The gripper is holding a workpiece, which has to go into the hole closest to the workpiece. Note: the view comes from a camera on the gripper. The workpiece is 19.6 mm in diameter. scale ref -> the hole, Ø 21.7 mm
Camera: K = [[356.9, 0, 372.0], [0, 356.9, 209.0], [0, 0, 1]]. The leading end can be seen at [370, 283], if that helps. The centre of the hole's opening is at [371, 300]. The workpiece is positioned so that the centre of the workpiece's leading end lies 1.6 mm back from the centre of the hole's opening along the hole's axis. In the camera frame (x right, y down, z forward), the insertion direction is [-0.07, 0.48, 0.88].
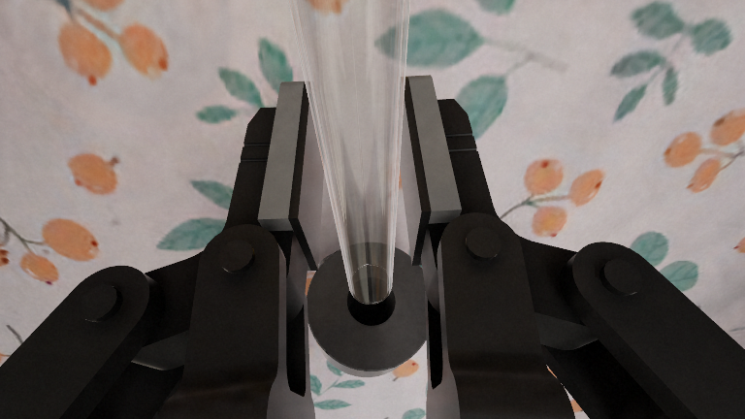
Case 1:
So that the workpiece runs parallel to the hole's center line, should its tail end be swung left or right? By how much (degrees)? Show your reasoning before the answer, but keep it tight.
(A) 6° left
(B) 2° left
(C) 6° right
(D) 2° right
Leading end at [370, 283]
50 mm back along its center line: [366, 228]
If it were straight, that would be at [379, 238]
The difference has a component of 15.4 px left
At about 3.0 px/mm, that's 15.4 / 3.0 = 5.1 mm
Its tail end leans asin(5.1 / 50) = 6° that way, so its leading end points right
Answer: C
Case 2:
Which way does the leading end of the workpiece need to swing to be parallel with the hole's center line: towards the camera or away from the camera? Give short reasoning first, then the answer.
If it were straight, the workpiece would be seen about 17° from end-on
It's seen about 21° from end-on
Its tail end leans 21 - 17 = 4° away from the camera, so its leading end points towards the camera
Answer: away
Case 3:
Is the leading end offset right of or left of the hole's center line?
left
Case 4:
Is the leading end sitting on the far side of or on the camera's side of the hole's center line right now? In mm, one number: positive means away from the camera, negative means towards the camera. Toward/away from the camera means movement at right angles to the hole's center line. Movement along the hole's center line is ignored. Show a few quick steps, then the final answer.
Leading end at [370, 283], hole at [371, 300]
Gap along the axis ≈ 1.6 mm
Pushed straight in, it lands at [370, 284]
Its miss has a component of 15.4 px away from the camera
Scale that way ≈ 2.18 px/mm
Offset = 15.4 / 2.18 = 7.1 mm
Answer: +7.1
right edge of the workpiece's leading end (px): [391, 287]
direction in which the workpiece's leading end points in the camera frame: [0.02, 0.54, 0.84]
